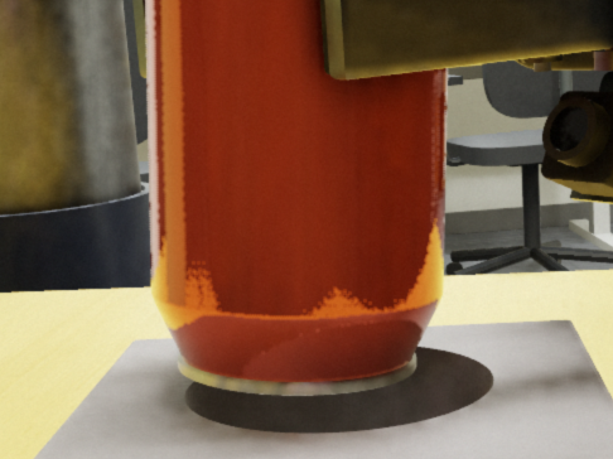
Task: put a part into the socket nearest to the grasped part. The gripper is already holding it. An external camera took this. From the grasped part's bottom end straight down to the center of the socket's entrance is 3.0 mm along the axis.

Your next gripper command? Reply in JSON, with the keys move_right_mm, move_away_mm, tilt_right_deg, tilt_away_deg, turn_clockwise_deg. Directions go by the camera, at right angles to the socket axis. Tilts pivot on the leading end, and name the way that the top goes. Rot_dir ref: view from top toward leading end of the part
{"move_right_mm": 8.8, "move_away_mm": -6.5, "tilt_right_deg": -4, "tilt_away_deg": -2, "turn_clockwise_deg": 0}
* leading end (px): (296, 365)
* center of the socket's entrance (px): (337, 383)
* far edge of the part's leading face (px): (296, 339)
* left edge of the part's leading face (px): (178, 365)
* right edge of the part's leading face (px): (415, 365)
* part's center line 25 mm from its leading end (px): (296, 255)
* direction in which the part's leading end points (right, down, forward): [0.01, 0.98, 0.18]
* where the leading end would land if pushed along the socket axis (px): (297, 378)
